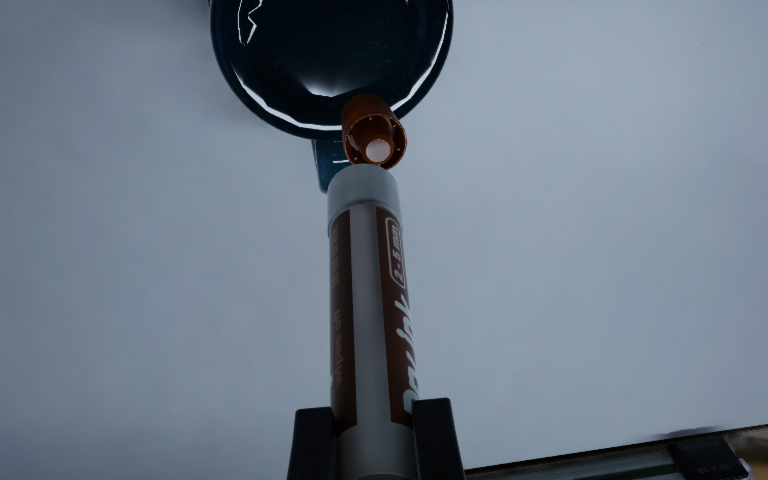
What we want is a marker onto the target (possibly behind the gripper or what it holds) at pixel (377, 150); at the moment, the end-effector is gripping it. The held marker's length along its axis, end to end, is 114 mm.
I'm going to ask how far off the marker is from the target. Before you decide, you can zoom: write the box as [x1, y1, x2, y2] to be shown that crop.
[240, 90, 450, 300]
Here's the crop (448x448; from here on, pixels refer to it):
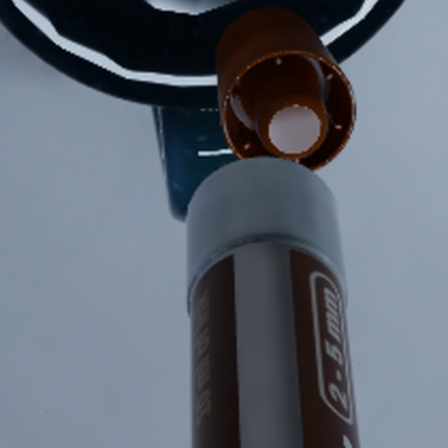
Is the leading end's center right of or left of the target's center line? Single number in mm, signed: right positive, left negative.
-6.9
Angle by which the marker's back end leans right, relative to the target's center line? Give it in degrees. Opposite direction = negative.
-7
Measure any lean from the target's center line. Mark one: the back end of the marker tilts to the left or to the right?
left
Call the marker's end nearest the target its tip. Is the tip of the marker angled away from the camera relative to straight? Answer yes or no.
no
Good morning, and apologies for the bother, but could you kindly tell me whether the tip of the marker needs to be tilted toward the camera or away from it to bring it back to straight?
Away
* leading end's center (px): (262, 219)
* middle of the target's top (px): (294, 130)
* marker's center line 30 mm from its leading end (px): (271, 384)
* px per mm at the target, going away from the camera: 7.2
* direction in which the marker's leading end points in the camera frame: [-0.05, -0.62, 0.78]
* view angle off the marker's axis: 36°
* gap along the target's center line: 25.3 mm
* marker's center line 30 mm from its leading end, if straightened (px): (295, 336)
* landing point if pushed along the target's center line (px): (240, 139)
